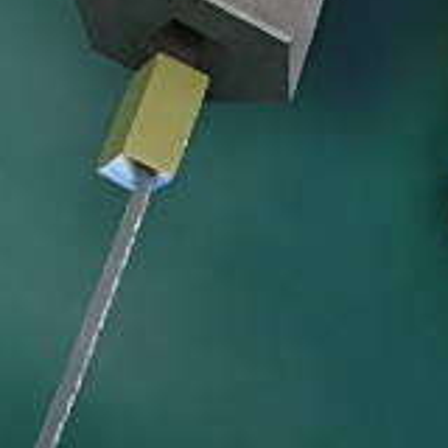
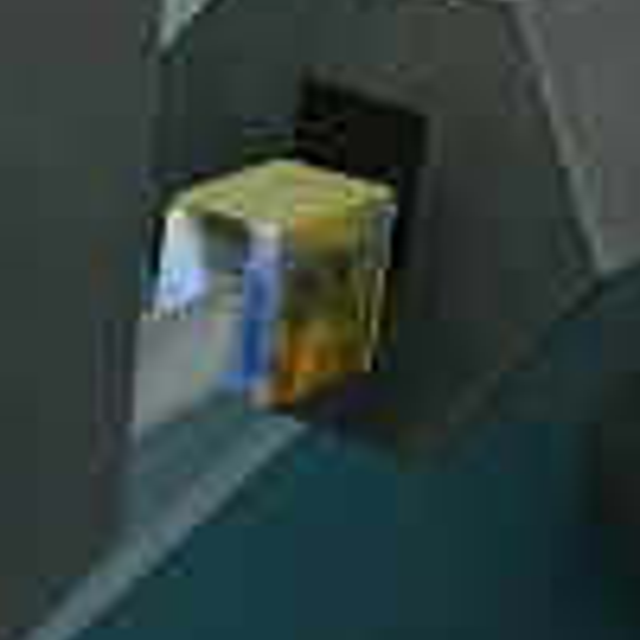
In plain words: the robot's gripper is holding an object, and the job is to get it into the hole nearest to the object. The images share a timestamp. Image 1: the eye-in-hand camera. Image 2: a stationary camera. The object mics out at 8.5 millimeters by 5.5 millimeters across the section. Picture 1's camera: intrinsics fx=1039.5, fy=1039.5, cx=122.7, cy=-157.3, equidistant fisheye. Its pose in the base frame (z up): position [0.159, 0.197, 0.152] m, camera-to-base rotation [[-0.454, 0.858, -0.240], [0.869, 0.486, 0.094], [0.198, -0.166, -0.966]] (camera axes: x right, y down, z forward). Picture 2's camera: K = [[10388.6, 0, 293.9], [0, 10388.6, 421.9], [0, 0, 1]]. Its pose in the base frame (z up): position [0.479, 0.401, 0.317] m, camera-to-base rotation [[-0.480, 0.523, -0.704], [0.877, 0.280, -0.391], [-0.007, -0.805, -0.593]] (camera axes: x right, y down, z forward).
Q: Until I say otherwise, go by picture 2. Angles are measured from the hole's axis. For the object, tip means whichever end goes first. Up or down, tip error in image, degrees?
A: Down 2°

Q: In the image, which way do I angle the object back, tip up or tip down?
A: Tip up

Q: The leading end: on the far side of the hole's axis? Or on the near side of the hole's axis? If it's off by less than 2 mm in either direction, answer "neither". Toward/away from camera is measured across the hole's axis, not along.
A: neither

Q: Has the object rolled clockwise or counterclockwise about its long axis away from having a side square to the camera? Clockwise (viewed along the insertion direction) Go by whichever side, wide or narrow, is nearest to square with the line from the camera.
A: clockwise
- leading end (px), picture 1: [171, 75]
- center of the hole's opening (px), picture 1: [182, 47]
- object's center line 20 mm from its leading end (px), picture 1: [100, 257]
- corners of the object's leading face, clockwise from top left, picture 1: [132, 76], [162, 48], [212, 73], [179, 99]
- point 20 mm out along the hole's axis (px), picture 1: [108, 232]
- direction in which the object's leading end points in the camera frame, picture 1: [0.34, -0.73, 0.60]
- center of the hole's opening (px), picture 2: [348, 196]
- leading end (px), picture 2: [331, 262]
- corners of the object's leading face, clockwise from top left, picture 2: [290, 155], [401, 184], [371, 370], [261, 340]
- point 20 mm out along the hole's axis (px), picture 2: [138, 284]
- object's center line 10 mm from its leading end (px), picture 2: [229, 299]
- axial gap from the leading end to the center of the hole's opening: 2.1 mm
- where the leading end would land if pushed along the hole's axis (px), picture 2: [352, 253]
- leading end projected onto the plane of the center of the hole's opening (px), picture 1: [178, 57]

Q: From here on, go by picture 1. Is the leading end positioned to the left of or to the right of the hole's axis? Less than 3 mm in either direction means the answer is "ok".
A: ok

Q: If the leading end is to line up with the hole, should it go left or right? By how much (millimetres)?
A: 0.0 mm
